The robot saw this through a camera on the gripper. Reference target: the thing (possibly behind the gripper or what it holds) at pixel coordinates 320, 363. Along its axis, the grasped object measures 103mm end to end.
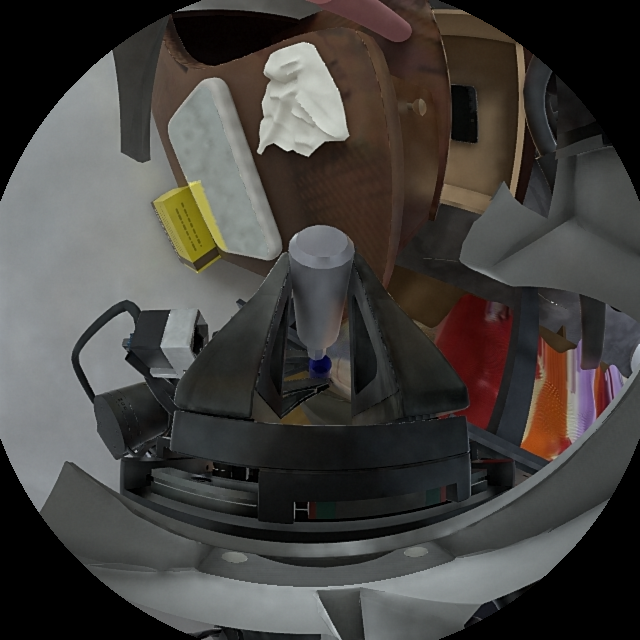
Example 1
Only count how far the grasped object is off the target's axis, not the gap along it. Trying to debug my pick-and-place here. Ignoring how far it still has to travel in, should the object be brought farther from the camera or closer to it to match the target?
Closer
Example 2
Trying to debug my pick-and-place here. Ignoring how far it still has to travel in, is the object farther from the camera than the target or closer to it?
Farther
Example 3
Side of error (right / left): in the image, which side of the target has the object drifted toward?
Left
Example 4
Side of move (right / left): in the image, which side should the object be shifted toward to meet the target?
Right
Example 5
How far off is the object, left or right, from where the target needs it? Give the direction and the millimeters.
3.5 mm left
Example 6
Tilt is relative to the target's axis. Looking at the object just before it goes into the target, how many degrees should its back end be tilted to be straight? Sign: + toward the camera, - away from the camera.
-5°
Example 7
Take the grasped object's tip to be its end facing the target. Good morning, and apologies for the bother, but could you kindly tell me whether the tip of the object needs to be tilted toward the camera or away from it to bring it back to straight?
Toward
